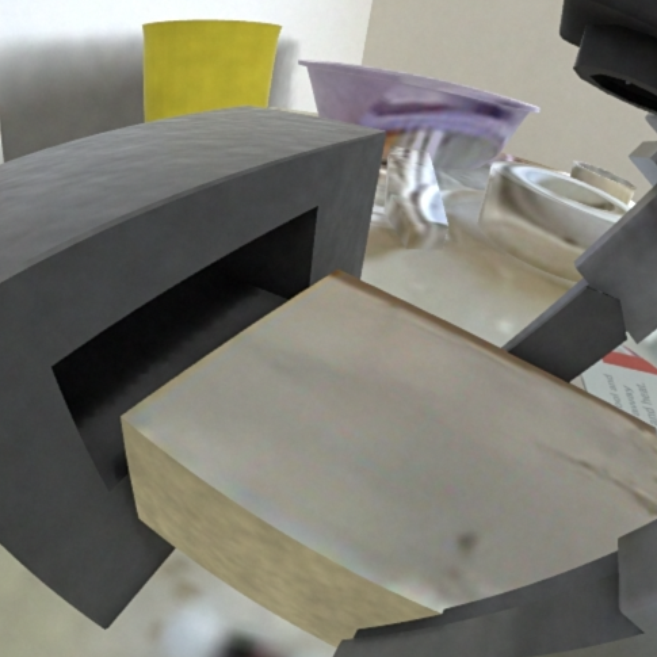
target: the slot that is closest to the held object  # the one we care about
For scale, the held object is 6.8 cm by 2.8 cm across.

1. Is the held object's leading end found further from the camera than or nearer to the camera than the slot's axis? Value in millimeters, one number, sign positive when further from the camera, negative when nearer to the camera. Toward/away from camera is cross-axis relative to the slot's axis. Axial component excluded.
+10.5
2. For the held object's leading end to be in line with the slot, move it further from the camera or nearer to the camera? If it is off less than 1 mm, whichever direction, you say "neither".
Nearer
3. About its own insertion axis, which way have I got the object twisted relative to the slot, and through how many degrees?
Clockwise, through 7 degrees.
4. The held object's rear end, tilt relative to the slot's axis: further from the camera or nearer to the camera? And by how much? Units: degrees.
4° further
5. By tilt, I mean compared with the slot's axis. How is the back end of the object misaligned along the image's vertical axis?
Tilted down
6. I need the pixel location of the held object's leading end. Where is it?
[249, 375]
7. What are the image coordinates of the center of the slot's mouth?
[221, 326]
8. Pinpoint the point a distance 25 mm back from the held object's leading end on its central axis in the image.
[354, 435]
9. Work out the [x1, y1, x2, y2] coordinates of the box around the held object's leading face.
[120, 269, 338, 518]
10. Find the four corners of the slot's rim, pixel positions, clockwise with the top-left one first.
[50, 366], [318, 205], [307, 307], [109, 492]
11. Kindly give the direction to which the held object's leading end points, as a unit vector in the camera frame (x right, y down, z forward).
[-0.88, -0.44, 0.19]
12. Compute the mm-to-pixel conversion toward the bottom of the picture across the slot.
5.2
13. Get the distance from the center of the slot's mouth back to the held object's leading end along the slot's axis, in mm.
4.7
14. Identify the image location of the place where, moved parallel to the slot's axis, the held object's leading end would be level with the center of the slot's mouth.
[231, 366]
